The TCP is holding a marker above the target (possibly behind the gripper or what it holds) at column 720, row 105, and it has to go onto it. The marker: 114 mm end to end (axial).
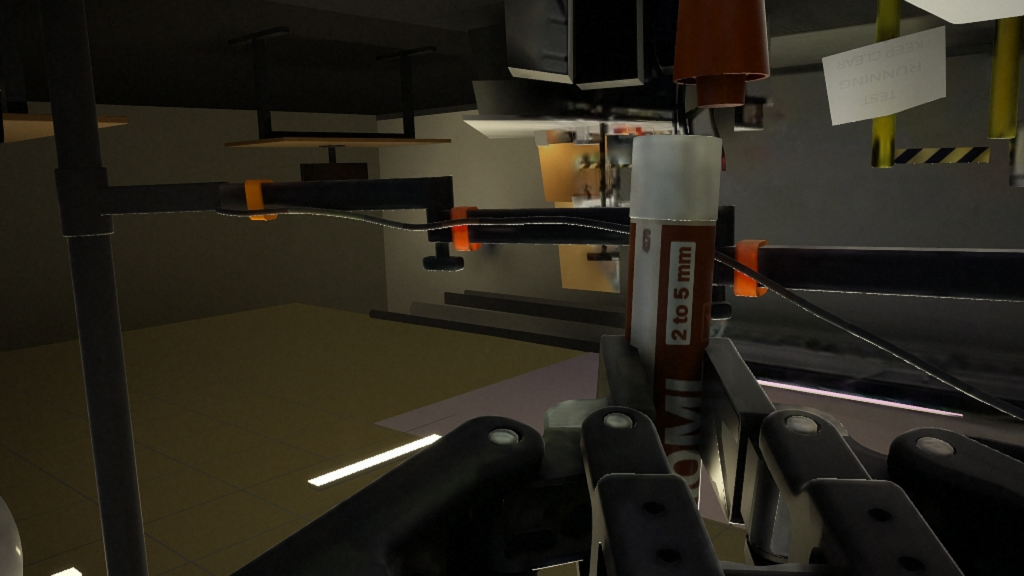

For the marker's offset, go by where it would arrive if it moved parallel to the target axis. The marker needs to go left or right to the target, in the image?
Right
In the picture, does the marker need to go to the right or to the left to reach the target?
It needs to go to the right.
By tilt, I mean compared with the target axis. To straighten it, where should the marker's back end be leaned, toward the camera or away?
It should be leaned away from the camera.
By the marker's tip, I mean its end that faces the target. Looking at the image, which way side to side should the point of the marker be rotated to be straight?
Left
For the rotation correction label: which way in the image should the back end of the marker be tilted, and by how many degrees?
Right, 3°
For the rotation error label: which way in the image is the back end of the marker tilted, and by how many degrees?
Left, 3°
